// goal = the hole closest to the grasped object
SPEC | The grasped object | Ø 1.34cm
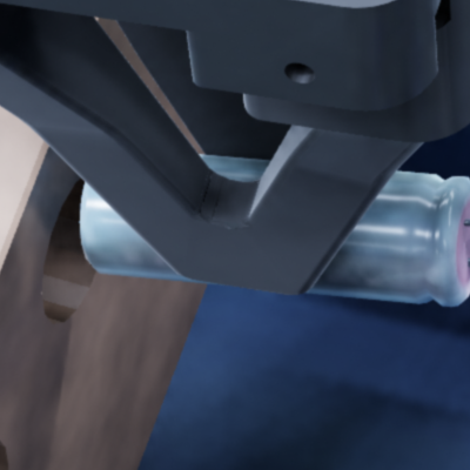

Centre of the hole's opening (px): (76, 247)
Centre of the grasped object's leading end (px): (99, 209)
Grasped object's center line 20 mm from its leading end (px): (279, 225)
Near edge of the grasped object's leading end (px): (78, 203)
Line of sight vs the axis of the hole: 70.2°
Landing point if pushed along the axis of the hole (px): (67, 200)
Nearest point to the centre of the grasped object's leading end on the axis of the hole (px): (108, 256)
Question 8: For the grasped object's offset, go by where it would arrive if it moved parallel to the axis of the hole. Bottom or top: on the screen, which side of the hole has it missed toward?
top
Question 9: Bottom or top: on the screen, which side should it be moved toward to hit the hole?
bottom
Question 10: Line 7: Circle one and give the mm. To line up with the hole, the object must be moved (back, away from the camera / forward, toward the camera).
Back, away from the camera, 6.7 mm
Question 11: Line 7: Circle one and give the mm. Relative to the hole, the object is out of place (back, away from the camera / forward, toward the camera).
Forward, toward the camera, 6.7 mm
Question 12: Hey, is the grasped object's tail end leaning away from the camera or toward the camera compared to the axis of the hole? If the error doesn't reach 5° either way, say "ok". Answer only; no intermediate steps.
ok
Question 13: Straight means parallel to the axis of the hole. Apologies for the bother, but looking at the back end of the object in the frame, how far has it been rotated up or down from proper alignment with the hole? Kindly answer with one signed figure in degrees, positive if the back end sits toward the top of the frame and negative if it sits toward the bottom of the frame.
+10.0°
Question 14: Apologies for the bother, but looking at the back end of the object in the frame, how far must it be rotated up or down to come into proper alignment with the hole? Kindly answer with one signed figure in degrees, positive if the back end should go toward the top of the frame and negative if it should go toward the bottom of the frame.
-10.0°
